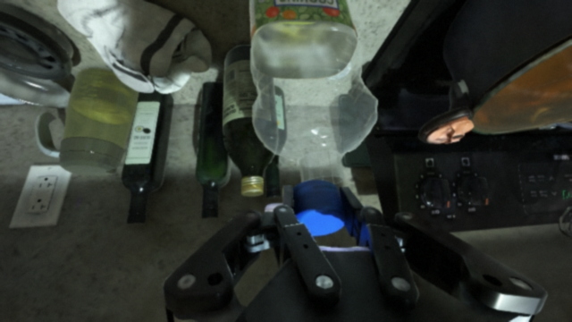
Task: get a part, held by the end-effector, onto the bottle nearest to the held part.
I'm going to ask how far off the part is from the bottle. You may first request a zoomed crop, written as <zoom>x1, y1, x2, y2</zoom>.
<zoom>250, 150, 370, 270</zoom>
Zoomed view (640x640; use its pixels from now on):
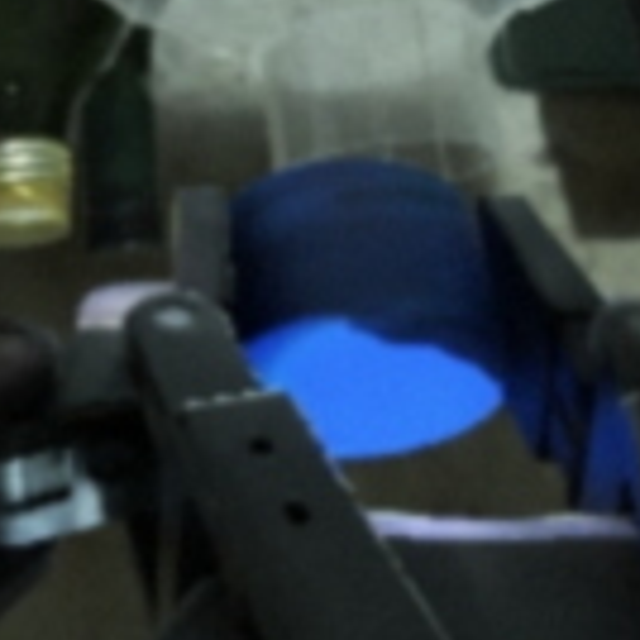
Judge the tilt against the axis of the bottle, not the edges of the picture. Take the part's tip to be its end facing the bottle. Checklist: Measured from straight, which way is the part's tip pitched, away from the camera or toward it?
The tip is pitched 25° away from the camera.
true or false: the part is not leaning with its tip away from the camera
false
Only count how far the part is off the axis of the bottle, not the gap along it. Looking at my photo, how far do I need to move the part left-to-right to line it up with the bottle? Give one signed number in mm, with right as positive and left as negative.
+9 mm
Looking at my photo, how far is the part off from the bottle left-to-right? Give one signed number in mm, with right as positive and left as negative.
-9 mm
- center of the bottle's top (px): [387, 169]
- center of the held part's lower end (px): [340, 238]
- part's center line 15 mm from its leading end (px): [350, 323]
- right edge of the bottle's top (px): [504, 155]
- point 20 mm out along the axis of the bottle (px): [405, 296]
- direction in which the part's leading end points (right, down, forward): [-0.01, -0.71, 0.70]
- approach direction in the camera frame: [-0.08, -0.94, 0.34]
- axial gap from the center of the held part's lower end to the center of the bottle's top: 10 mm
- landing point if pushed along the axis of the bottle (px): [332, 174]
